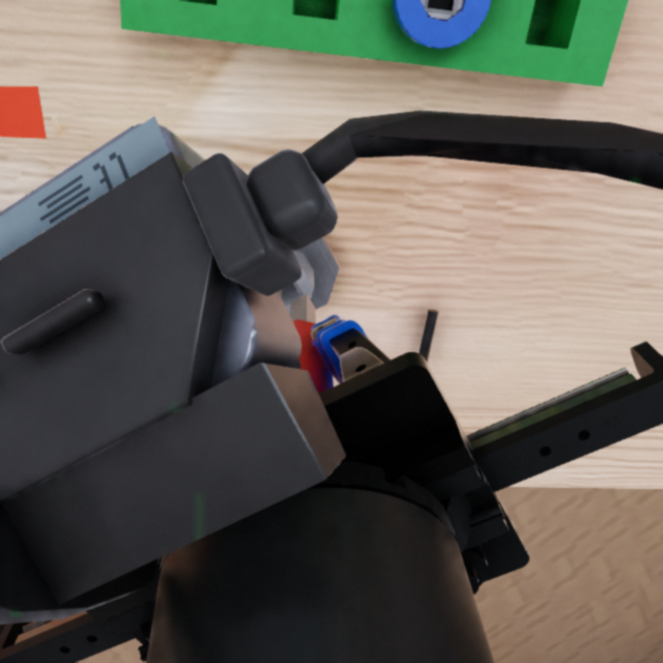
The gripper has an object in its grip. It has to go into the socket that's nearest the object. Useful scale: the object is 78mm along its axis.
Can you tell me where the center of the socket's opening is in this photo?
[284, 291]
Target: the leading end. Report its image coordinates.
[303, 303]
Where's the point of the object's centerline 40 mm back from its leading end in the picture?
[301, 352]
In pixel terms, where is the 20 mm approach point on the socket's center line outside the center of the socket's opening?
[282, 310]
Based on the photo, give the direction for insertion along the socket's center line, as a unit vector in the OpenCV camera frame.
[-0.03, -0.46, 0.89]
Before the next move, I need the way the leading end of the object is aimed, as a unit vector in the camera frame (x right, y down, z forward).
[-0.03, -0.46, 0.89]
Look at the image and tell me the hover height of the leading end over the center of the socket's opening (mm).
18.7 mm
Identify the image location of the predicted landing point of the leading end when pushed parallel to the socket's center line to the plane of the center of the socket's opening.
[303, 285]
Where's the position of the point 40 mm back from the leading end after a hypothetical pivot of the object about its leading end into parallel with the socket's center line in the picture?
[301, 351]
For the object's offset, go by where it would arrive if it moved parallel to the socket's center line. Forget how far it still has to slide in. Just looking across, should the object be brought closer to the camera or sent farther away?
farther away
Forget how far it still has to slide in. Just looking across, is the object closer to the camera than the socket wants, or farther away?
closer
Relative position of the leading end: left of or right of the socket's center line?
right
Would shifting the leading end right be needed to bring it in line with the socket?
no
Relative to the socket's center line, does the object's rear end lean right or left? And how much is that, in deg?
0°
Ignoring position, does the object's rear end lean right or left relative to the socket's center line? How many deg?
0°
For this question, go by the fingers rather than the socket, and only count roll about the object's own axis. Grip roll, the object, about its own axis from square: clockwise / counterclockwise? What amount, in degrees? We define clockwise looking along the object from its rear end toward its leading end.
0°
